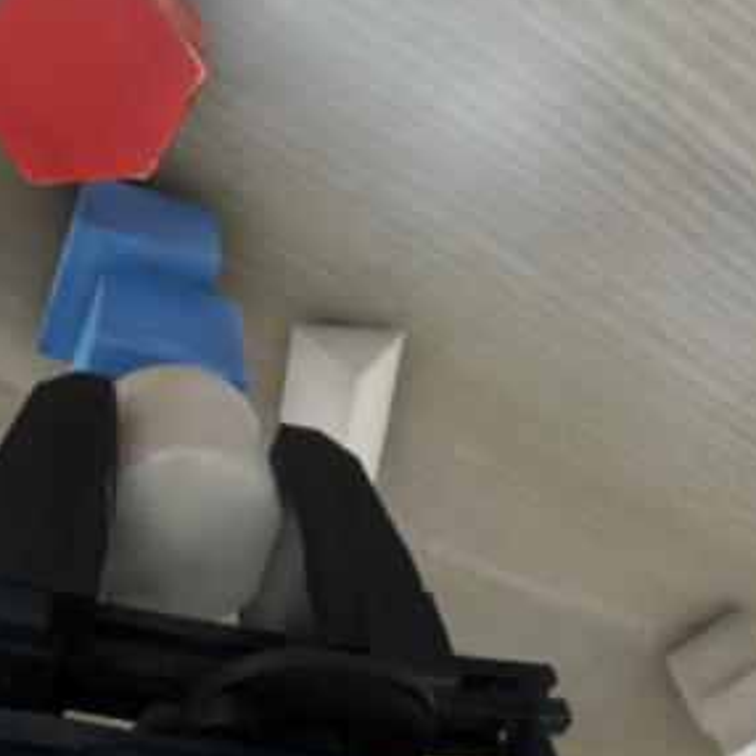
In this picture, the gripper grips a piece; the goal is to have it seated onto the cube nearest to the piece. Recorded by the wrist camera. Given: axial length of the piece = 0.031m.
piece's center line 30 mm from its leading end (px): [181, 541]

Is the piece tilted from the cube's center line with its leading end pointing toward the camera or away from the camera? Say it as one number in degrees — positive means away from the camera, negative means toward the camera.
+7

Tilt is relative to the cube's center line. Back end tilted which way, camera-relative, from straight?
Toward the camera.
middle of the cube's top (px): [147, 427]
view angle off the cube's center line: 33 degrees

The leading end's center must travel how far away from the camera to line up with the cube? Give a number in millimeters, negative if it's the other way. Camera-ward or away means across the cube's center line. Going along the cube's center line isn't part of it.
+2.2

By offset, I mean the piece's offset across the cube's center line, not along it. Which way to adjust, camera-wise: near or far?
Far.

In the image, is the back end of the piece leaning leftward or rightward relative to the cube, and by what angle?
Rightward, 3°
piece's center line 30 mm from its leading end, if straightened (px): [171, 563]
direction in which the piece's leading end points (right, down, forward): [-0.08, -0.26, 0.96]
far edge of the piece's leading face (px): [169, 520]
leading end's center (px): [170, 444]
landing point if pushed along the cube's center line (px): [170, 417]
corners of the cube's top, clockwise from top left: [94, 334], [252, 380], [195, 509], [49, 470]
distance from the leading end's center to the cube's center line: 4.5 mm
